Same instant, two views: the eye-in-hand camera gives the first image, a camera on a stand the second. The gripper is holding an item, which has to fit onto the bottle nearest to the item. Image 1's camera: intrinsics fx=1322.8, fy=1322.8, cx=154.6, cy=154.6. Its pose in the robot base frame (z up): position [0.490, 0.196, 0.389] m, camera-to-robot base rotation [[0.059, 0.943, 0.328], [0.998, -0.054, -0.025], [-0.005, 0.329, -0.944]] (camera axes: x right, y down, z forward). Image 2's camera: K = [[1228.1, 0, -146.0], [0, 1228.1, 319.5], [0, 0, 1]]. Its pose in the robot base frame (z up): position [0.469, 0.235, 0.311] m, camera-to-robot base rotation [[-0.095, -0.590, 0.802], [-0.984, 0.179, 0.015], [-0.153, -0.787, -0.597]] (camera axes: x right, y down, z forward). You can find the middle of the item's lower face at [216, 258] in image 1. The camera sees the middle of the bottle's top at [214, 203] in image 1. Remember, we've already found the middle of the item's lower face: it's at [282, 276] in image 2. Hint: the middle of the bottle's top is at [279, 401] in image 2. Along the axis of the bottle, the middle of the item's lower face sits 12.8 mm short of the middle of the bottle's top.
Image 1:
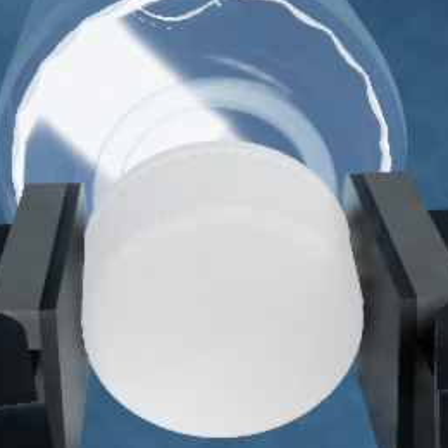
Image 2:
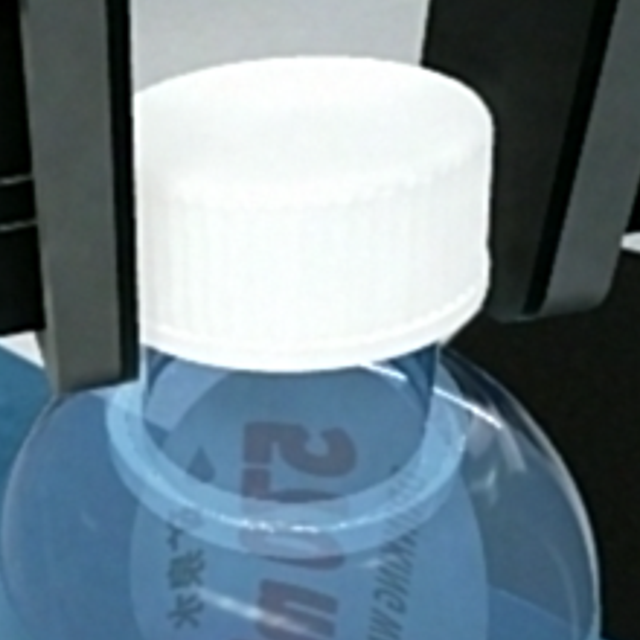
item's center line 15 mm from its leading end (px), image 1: [223, 333]
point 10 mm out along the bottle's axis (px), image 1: [217, 233]
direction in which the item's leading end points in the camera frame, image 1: [-0.01, -0.47, 0.88]
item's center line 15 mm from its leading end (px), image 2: [280, 113]
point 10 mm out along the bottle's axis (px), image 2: [285, 315]
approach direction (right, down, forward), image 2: [0.15, 0.79, 0.60]
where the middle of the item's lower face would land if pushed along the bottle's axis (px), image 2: [275, 386]
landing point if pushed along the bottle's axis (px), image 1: [212, 218]

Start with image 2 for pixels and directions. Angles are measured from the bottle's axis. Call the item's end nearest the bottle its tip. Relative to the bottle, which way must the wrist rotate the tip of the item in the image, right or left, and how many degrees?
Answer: Left, 4 degrees

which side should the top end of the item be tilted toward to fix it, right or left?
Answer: right

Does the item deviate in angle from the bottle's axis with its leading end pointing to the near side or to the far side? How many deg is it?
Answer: near side, 8°

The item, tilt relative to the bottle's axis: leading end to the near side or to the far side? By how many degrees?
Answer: near side, 8°

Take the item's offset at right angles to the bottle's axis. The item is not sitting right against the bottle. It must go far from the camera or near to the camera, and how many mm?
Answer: Near to the camera, by 2.0 mm.

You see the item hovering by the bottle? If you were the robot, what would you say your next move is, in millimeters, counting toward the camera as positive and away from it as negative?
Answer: +2.0 mm

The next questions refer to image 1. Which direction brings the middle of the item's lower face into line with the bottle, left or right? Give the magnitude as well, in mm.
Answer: right, 0.5 mm

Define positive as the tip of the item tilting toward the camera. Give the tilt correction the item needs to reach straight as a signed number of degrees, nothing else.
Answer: -9

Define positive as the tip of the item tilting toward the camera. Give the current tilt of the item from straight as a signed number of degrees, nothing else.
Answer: 9
